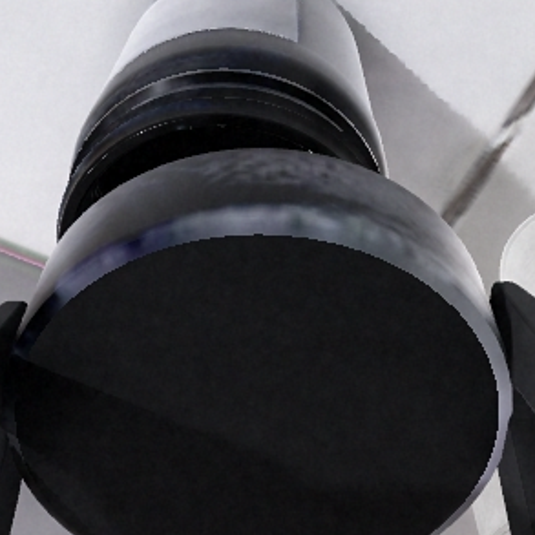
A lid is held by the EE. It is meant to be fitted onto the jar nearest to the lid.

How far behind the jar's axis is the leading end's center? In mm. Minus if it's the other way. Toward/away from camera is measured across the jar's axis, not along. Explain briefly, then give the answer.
Leading end at (261, 346), jar at (221, 263)
Gap along the axis ≈ 28.4 mm
Pushed straight on, it lands at (265, 240)
Its miss has a component of 25.9 px toward the viewer
Scale that way ≈ 4.83 px/mm
Offset = 25.9 / 4.83 = 5.4 mm
Answer: -5.4
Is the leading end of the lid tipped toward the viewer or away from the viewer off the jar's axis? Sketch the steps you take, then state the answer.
Leading end at (261, 346)
10 mm back along its center line: (259, 396)
If it were straight, that would be at (259, 394)
The difference has a component of 1.6 px away from the viewer
At about 5.79 px/mm, that's 1.6 / 5.79 = 0.3 mm
Its tail end leans asin(0.3 / 10) = 2° that way, so its leading end points toward the viewer
Answer: toward
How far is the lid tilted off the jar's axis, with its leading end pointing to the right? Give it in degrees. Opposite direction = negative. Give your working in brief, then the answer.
Leading end at (261, 346)
10 mm back along its center line: (259, 396)
If it were straight, that would be at (259, 394)
The difference has a component of 0.6 px to the right
At about 7.51 px/mm, that's 0.6 / 7.51 = 0.1 mm
Its tail end leans asin(0.1 / 10) = 1° that way, so its leading end points to the left
Answer: -1
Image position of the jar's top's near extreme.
(231, 112)
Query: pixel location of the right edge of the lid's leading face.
(483, 360)
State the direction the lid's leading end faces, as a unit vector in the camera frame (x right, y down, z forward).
[-0.02, -0.47, 0.88]
